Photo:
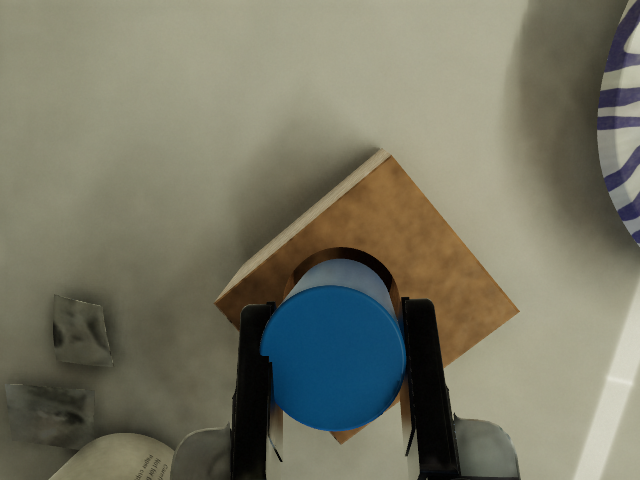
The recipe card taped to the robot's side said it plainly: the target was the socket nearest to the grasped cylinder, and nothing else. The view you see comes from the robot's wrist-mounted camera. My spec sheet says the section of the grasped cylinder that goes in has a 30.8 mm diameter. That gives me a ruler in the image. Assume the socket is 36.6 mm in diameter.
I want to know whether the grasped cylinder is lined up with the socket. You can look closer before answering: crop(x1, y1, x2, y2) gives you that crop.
crop(220, 140, 540, 460)
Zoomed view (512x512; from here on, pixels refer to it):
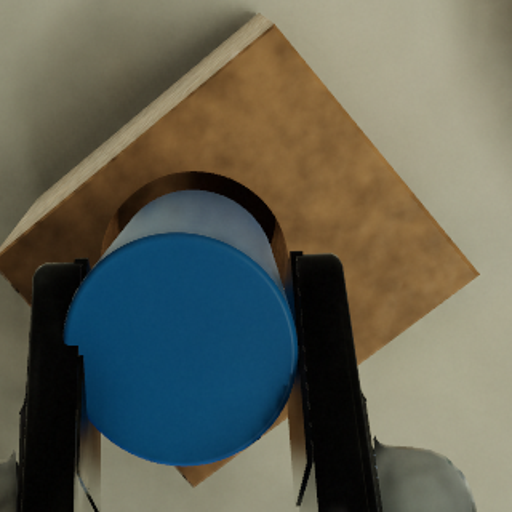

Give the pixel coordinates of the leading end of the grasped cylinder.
(194, 268)

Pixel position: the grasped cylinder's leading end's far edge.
(190, 348)

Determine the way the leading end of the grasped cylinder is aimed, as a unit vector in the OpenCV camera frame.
[0.05, -0.05, 1.00]

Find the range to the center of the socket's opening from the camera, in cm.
18.6 cm

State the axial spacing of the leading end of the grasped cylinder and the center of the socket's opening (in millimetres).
4.9 mm

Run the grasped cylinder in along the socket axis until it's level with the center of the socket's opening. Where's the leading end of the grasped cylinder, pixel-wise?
(194, 261)

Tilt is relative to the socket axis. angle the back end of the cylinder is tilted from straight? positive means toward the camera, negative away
+8°

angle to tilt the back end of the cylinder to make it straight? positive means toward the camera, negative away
-8°
